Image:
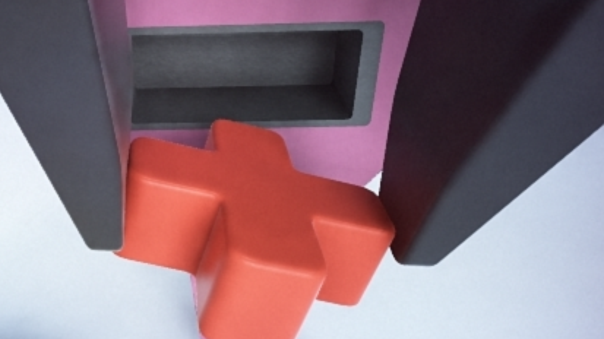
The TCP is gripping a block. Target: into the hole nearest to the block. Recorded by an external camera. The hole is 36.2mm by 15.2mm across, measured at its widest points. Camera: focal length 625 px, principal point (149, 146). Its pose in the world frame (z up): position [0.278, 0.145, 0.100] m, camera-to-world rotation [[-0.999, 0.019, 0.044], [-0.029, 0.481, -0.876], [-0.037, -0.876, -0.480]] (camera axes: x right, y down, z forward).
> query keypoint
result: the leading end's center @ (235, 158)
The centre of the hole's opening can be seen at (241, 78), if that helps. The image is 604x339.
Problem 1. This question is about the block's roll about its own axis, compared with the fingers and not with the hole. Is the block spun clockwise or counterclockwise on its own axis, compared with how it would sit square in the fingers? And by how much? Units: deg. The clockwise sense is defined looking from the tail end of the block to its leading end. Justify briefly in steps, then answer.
Across its leading end, its midline runs from (202, 150) to (268, 165)
Square in the fingers, that would run from (200, 156) to (270, 159)
So it's rolled about 11° clockwise
Answer: Clockwise, 11°
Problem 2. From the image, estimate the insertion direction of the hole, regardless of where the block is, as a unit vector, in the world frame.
[0.00, -1.00, 0.00]
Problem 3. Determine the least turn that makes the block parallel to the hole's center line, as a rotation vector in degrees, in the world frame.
[-1, 0, 0]
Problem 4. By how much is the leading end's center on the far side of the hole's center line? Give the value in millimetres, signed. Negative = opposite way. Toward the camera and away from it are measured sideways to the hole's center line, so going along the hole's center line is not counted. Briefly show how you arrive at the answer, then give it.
Leading end at (235, 158), hole at (241, 78)
Gap along the axis ≈ 10.7 mm
Pushed straight in, it lands at (229, 125)
Its miss has a component of 43.0 px away from the camera
Scale that way ≈ 5.6 px/mm
Offset = 43.0 / 5.6 = 7.7 mm
Answer: 7.7
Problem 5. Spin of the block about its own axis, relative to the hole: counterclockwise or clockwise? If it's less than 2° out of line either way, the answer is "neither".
Clockwise
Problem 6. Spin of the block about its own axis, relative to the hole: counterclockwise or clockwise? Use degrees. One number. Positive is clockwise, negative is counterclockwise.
16
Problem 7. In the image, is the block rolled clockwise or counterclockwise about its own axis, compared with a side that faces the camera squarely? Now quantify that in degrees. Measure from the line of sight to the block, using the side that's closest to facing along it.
Clockwise, 26°
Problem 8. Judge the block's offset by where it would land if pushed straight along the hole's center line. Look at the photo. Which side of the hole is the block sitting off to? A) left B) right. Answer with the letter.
A
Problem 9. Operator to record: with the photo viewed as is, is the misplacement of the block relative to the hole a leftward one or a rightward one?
Leftward
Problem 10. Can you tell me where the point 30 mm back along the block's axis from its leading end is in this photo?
(259, 293)
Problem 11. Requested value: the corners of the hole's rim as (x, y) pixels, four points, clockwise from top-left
(124, 35), (364, 29), (352, 119), (129, 123)
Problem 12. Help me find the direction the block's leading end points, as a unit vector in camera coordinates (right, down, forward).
[0.04, -0.47, 0.88]
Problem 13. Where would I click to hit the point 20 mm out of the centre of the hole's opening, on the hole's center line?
(257, 138)
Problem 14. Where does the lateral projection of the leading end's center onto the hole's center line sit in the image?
(249, 107)
